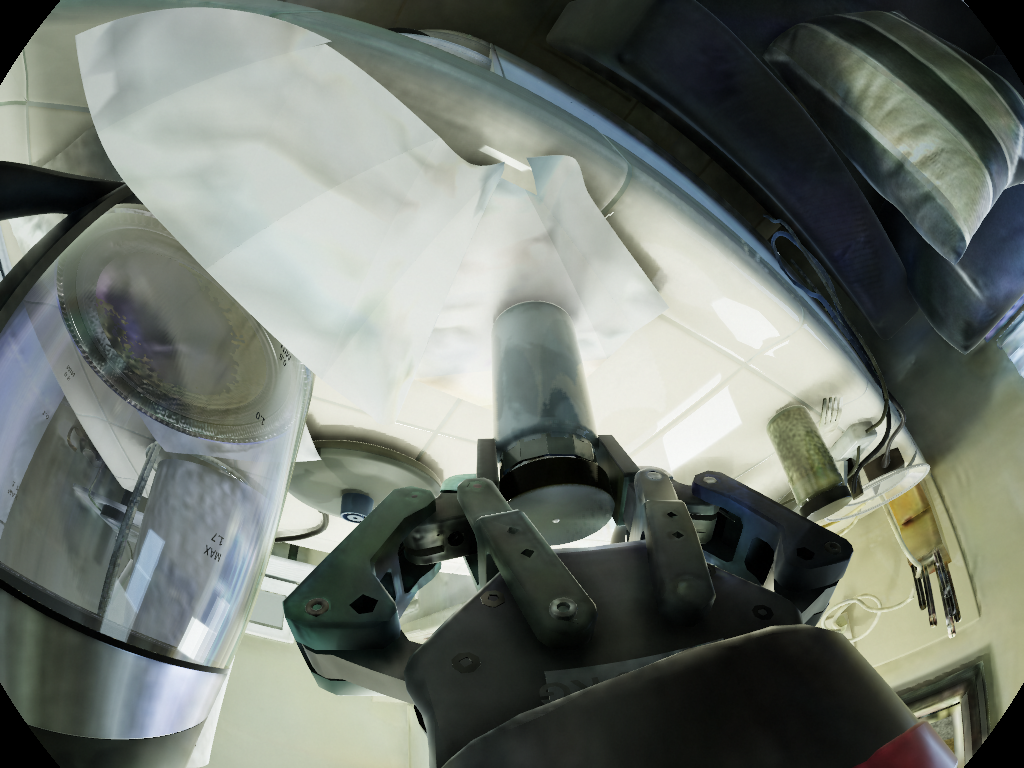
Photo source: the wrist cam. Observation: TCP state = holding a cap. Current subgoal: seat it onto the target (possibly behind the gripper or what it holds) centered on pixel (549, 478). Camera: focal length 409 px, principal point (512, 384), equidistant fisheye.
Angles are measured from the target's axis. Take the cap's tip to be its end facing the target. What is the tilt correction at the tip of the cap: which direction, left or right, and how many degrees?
Right, 2.0°
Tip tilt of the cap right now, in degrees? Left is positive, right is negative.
+2.0°
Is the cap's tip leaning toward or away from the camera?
It's leaning away from the camera.
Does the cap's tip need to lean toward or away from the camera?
It needs to lean toward the camera.
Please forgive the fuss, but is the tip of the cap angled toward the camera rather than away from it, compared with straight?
No
